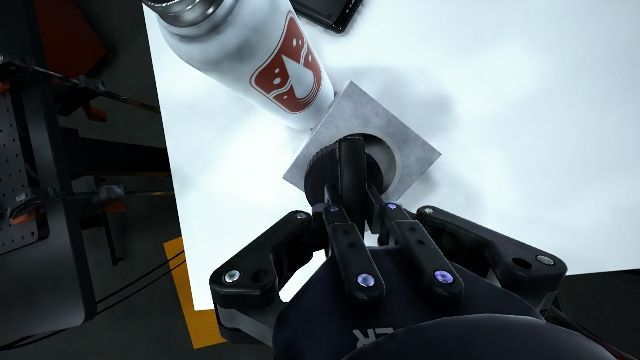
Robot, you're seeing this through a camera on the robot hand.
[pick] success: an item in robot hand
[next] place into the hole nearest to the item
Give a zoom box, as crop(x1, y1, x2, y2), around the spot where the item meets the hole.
crop(300, 80, 470, 250)
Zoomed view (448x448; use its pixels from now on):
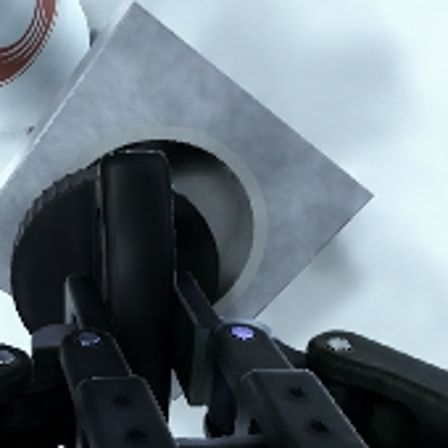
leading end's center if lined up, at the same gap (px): (154, 243)
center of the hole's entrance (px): (153, 239)
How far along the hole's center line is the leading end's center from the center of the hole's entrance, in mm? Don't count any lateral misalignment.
Unclear at this size: roughly 0 to 10 mm. A closer look would settle it.
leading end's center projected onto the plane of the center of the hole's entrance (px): (106, 253)
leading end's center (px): (107, 257)
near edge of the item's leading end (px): (81, 167)
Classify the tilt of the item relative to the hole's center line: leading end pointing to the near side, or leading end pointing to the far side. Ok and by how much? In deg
1° to the far side
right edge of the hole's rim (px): (252, 212)
